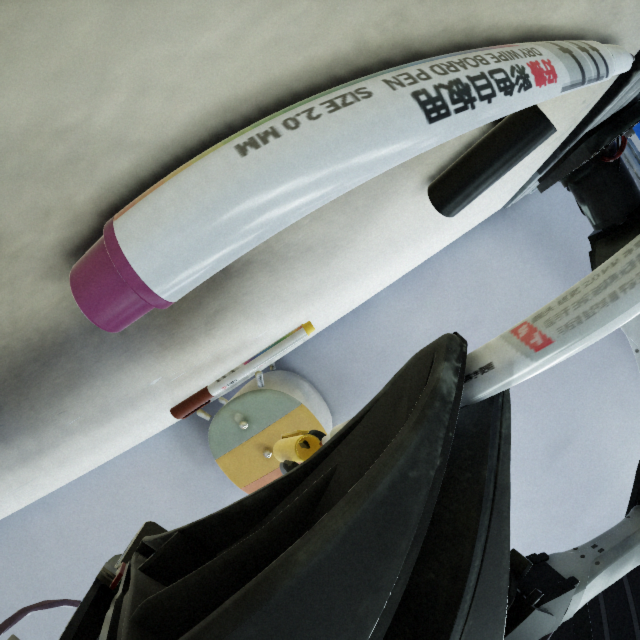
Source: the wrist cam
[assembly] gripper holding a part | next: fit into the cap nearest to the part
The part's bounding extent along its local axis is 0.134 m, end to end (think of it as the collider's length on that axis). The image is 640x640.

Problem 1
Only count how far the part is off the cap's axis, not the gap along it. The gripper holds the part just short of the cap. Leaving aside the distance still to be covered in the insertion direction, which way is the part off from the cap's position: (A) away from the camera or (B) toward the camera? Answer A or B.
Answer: A

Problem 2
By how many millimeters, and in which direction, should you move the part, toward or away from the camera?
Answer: 2.6 mm toward the camera

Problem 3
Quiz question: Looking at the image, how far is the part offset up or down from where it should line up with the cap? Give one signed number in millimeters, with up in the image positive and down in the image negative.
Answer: +0.9 mm

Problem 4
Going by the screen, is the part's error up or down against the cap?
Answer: The error is up on the screen.

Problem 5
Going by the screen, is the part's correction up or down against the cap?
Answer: The correction is down on the screen.

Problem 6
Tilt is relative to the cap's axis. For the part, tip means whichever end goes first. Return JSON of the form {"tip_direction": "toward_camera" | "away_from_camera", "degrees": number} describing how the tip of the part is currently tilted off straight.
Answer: {"tip_direction": "toward_camera", "degrees": 12}

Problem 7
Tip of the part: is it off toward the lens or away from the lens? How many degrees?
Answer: Toward the lens, 12°

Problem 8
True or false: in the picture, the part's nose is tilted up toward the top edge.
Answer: False

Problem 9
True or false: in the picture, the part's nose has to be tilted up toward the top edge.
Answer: True

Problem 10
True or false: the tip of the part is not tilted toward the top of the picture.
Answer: True
